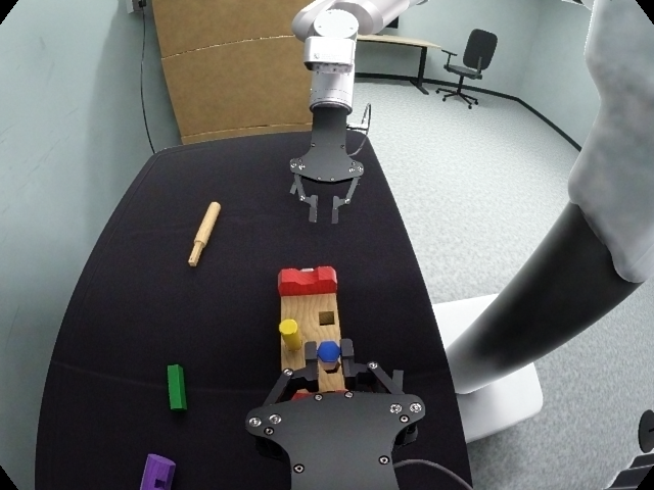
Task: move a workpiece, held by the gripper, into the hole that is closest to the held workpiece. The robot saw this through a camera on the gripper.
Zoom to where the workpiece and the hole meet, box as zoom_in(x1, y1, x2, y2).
zoom_in(280, 300, 390, 410)
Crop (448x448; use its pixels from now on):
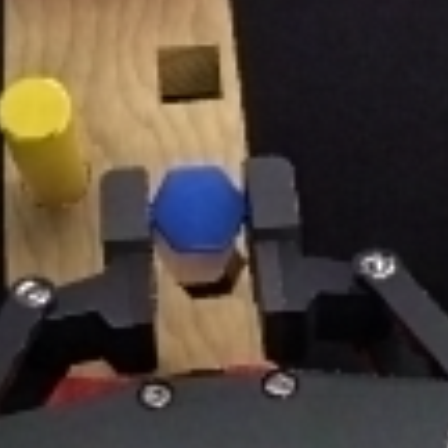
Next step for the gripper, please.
Tilt the workpiece's top 9° away from the viewer, pivoting on its bottom. Move the workpiece 2.9 mm to the right and 2.0 mm away from the viewer. Then push it straight in.
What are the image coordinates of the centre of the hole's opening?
(207, 265)
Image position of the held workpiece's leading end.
(195, 249)
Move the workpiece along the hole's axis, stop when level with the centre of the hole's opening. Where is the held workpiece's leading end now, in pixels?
(194, 273)
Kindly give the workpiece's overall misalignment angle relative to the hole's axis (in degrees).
9°
